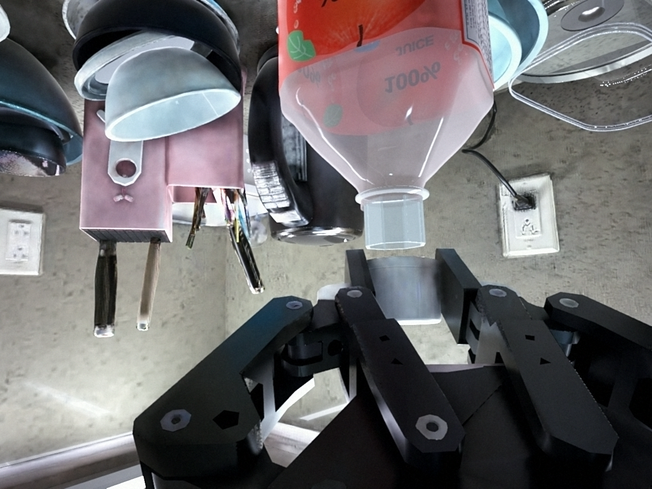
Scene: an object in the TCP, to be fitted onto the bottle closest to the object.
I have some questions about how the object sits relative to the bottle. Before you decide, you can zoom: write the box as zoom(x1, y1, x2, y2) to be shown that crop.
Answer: zoom(330, 200, 470, 340)
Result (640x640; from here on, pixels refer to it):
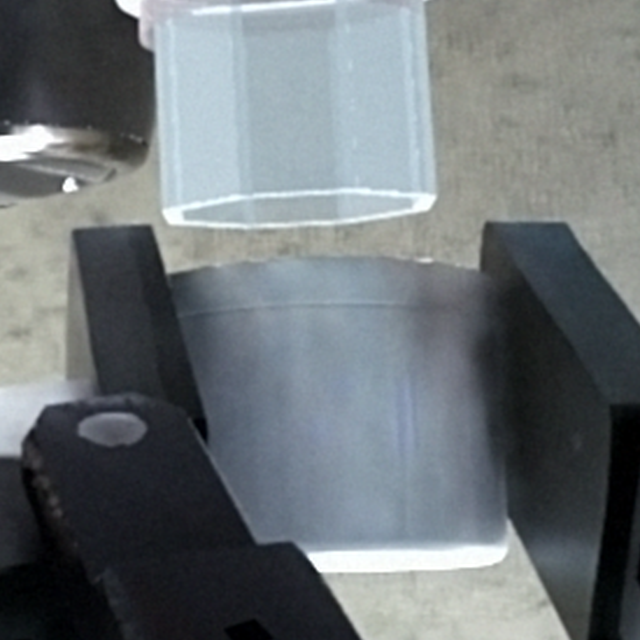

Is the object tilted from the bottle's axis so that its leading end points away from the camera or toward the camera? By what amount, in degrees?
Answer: away, 6°

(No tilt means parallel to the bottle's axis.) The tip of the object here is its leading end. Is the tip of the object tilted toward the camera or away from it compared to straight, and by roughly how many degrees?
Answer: Away from the camera, 6°

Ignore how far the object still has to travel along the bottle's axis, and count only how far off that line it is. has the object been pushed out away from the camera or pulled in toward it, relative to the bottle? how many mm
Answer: pulled in toward the camera, 13 mm

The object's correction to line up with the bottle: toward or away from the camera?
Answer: Away

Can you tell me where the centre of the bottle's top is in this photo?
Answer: (297, 211)

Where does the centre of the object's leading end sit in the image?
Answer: (308, 291)

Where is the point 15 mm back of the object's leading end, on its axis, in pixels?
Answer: (316, 461)

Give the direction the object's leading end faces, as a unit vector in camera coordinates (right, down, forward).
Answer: [0.00, -0.97, 0.23]

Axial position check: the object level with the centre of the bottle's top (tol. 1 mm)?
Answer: no

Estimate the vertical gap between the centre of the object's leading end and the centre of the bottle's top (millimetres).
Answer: 9 mm

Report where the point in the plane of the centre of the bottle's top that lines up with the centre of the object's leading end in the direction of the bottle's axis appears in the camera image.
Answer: (303, 192)
